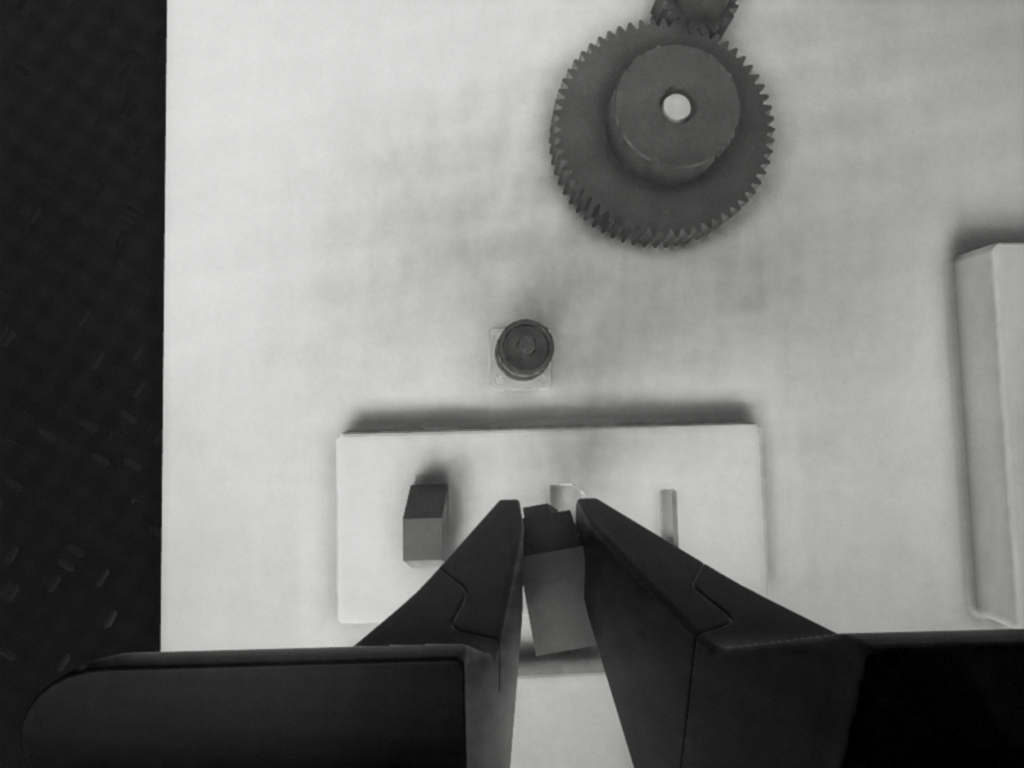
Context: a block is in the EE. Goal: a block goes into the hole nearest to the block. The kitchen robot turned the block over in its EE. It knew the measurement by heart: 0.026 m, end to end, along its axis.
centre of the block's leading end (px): (544, 537)
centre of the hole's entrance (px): (568, 518)
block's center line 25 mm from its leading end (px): (558, 599)
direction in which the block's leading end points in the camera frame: [-0.04, -0.19, 0.98]
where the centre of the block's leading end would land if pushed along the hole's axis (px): (538, 521)
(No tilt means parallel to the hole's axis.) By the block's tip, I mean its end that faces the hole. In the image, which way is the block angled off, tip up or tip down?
Tip up
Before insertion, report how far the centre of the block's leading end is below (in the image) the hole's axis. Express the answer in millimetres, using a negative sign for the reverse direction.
0.8
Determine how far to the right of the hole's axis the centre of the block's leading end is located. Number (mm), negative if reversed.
-8.1
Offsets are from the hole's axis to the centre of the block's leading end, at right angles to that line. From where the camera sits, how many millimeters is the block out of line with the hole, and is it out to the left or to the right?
8.1 mm, to the left
